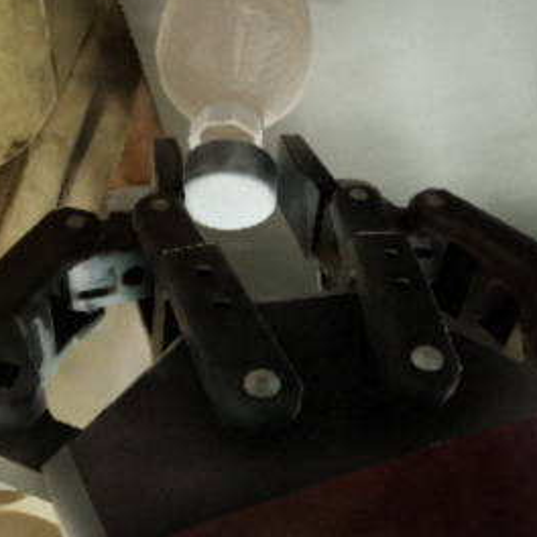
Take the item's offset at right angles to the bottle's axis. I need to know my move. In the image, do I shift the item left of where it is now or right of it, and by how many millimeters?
Left of it, 1.9 mm
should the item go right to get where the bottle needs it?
no
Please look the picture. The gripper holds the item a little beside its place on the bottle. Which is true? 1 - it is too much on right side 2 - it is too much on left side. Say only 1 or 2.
1
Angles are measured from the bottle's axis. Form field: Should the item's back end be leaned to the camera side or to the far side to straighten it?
The back end should be leaned 4.9° to the camera side.
